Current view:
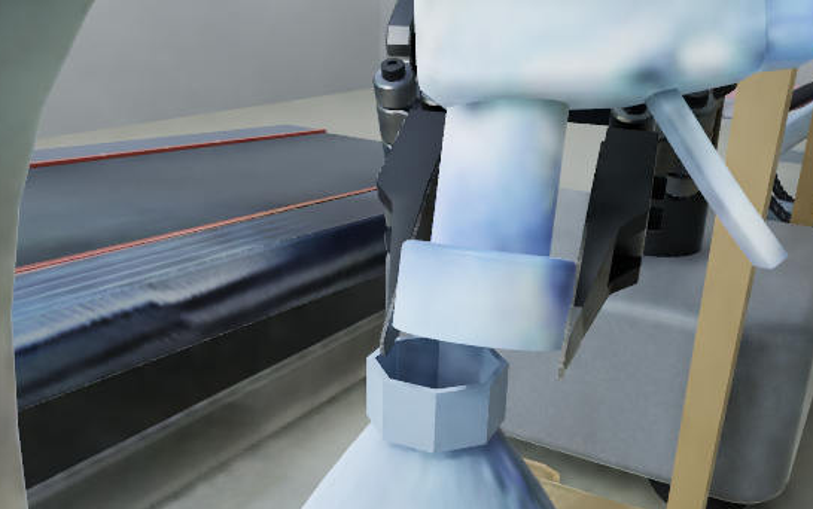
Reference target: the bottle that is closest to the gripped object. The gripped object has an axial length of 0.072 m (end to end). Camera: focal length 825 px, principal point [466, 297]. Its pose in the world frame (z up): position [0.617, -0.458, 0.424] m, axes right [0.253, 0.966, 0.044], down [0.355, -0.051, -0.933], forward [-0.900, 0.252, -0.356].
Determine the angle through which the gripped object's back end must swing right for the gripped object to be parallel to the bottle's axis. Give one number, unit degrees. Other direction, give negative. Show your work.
Bottom at [479, 335]
50 mm back along its center line: [513, 63]
If it were straight, that would be at [494, 55]
The difference has a component of 22.8 px right
At about 5.79 px/mm, that's 22.8 / 5.79 = 3.9 mm
Its back end leans asin(3.9 / 50) = 4° that way, so its bottom points left
=> -4
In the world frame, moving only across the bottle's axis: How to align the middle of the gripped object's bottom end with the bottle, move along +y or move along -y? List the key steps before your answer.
Move right ≈ -7.6 mm, along [0.26, 0.96, 0.00]
Move farther from the camera ≈ 2.5 mm, along [-0.96, 0.26, 0.00]
y: -7.6 × 0.96 + 2.5 × 0.26 = -6.6 mm
=> -y
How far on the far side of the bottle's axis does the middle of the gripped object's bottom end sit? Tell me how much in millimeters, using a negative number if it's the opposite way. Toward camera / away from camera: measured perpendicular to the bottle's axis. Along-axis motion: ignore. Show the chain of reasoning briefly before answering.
Bottom at [479, 335], bottle at [438, 360]
Gap along the axis ≈ 6.7 mm
Pushed straight on, it lands at [477, 367]
Its miss has a component of 5.6 px closer to the camera
Scale that way ≈ 2.27 px/mm
Offset = 5.6 / 2.27 = 2.5 mm
=> -2.5
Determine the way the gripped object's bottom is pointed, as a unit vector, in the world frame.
[0.26, -0.15, -0.95]
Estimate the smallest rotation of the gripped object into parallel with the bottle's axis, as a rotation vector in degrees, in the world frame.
[9, 15, 0]
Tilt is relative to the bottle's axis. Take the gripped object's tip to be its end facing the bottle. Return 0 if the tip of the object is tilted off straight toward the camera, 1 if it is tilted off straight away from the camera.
0
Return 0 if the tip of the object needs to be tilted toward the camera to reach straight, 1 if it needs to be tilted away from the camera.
1
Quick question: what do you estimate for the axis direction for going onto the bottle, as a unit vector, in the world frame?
[0.00, 0.00, -1.00]
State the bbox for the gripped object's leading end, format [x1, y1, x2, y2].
[393, 321, 565, 350]
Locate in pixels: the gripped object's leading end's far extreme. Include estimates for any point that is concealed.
[475, 325]
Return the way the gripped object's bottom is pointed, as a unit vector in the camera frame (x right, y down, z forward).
[-0.12, 0.99, 0.07]
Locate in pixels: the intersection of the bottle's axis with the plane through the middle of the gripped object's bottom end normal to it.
[439, 328]
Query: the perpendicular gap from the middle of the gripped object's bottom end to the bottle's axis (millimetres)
8.0
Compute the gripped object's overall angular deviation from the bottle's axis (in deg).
17
